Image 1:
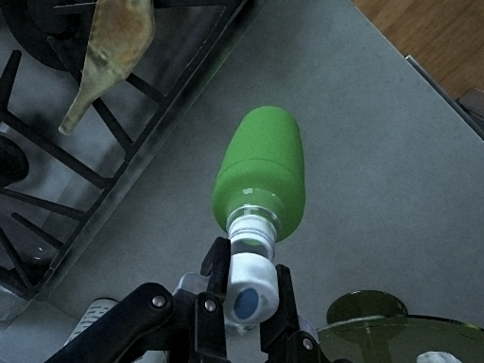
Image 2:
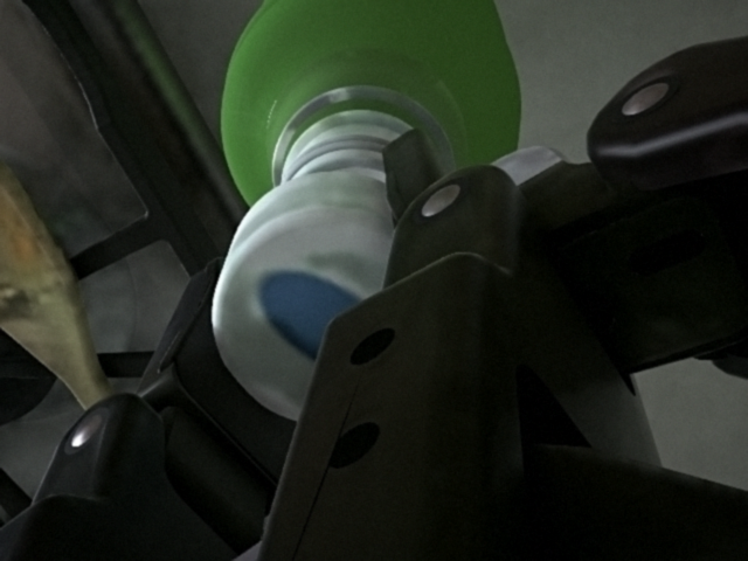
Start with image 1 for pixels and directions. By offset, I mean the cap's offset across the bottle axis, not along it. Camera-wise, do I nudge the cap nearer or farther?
farther

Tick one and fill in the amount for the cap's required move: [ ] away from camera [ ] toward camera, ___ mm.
Away from camera, 2.4 mm

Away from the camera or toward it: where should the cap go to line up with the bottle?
Away from it

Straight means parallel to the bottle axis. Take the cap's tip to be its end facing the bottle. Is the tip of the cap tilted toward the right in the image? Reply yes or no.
no
